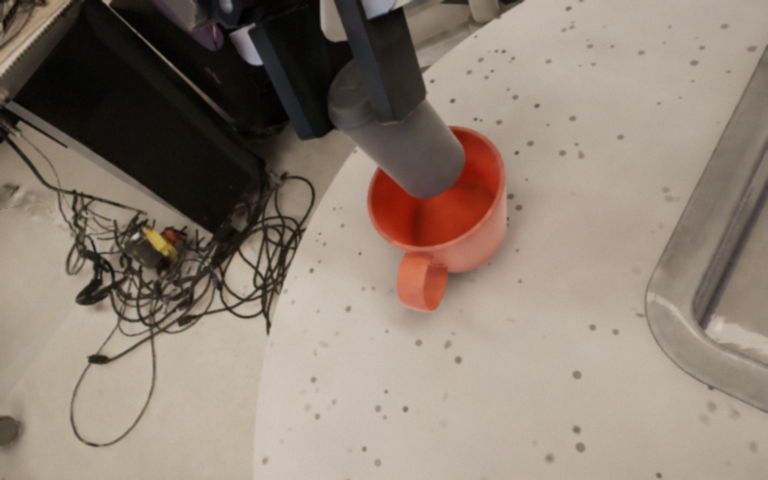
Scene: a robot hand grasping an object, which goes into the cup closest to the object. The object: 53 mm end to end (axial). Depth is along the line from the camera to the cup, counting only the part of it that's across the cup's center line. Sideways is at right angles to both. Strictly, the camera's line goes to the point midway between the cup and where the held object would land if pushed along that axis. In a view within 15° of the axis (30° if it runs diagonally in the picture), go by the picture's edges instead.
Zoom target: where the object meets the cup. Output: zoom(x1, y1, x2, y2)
zoom(310, 0, 640, 330)
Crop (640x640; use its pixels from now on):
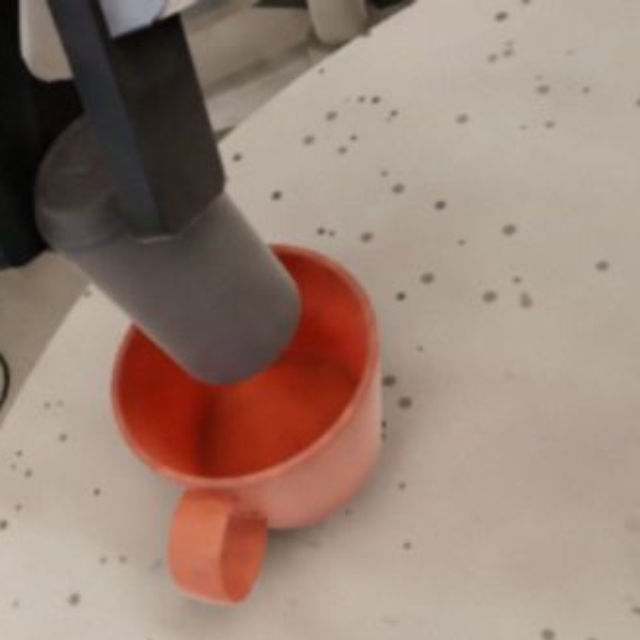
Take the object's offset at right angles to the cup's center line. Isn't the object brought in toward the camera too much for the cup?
No
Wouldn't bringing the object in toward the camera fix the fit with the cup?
Yes
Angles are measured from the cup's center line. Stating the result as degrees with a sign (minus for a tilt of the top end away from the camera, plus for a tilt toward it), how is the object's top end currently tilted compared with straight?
-4°
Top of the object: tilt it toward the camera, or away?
Toward
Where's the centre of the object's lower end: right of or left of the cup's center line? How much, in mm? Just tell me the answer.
4.1 mm right
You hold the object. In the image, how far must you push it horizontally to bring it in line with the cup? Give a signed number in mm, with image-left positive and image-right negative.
+4.1 mm
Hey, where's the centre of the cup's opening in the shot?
(235, 358)
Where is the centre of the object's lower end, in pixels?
(241, 328)
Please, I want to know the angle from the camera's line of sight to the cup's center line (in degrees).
37
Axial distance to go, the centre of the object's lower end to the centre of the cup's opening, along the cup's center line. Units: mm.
3.3 mm
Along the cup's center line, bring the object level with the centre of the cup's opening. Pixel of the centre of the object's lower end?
(246, 337)
